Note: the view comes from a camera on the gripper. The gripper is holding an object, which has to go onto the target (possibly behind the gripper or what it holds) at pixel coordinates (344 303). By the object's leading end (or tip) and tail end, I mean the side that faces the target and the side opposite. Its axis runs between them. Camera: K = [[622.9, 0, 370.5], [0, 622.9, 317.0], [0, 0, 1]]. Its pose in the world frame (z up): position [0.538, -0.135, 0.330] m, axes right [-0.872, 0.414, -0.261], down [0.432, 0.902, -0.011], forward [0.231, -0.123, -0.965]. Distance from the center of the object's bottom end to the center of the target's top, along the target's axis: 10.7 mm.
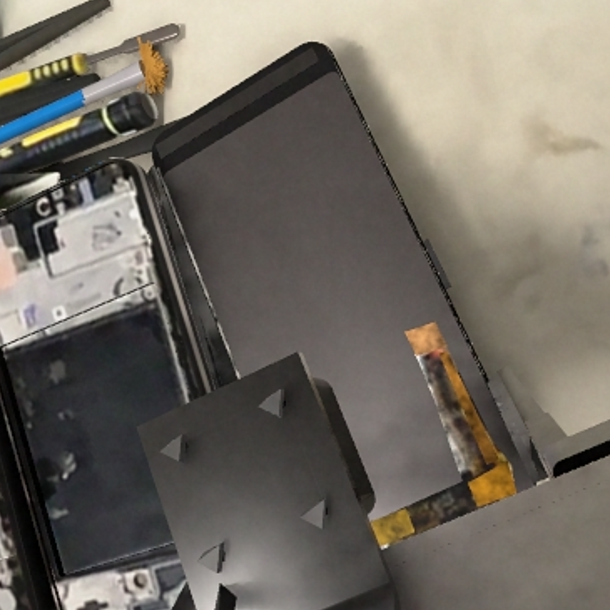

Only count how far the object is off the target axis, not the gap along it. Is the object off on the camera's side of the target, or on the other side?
the other side
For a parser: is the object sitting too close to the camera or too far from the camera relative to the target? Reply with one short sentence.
It is too far from the camera.
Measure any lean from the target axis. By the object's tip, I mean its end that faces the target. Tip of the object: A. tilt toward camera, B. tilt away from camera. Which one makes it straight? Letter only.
B
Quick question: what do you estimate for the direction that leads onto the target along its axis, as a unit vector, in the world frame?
[0.00, 0.00, -1.00]
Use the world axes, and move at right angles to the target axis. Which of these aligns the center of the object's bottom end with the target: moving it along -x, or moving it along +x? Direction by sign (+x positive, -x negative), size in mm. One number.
-3.0
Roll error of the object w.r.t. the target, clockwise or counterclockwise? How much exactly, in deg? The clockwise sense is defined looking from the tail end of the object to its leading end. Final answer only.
0°
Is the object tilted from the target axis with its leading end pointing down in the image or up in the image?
down
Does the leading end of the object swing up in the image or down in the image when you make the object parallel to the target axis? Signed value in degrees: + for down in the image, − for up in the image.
-4
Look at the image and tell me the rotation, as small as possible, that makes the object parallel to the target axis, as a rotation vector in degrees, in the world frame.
[-5, 1, 0]
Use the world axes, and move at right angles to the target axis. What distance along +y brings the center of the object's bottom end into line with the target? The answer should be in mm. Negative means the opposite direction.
+1.9
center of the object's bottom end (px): (323, 300)
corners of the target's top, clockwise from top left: (178, 164), (344, 62), (538, 467), (343, 546)
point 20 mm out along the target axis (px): (323, 301)
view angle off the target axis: 18°
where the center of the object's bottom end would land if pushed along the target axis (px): (334, 302)
